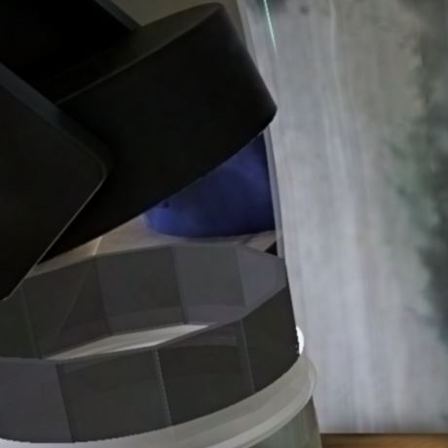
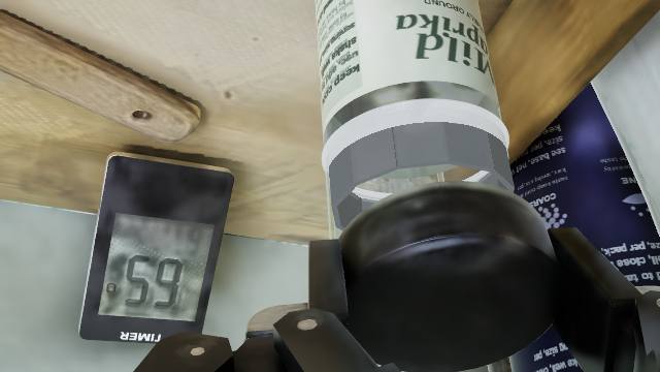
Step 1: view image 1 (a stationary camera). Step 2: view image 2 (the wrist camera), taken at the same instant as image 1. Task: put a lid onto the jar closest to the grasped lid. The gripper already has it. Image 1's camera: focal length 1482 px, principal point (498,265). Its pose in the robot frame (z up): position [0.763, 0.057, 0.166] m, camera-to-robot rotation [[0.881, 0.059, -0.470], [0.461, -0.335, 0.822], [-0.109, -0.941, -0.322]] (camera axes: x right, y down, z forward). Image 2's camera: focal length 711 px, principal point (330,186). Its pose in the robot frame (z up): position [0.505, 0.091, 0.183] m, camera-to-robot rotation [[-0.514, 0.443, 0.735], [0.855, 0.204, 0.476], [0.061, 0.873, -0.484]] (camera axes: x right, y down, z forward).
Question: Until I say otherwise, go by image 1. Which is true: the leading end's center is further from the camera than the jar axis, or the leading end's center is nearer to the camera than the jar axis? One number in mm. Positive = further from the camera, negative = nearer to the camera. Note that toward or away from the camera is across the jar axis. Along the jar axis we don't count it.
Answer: 2.4
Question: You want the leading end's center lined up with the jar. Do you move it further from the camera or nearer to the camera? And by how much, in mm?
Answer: Nearer, 2.4 mm
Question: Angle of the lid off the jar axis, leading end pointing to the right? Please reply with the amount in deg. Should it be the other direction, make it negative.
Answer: 18
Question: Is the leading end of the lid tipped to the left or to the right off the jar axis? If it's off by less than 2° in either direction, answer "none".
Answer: Right
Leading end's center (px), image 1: (104,194)
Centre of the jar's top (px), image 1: (121,297)
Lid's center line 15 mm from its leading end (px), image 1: (47,93)
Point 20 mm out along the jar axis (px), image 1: (91,153)
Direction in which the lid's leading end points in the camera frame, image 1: [0.41, 0.85, 0.32]
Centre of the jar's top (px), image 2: (422,208)
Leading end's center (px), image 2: (439,258)
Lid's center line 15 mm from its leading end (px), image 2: (450,309)
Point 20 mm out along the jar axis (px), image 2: (432,284)
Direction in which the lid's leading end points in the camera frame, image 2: [-0.05, -0.68, 0.73]
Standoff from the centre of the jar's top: 13.8 mm
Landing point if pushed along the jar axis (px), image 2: (431,207)
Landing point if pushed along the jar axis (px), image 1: (124,291)
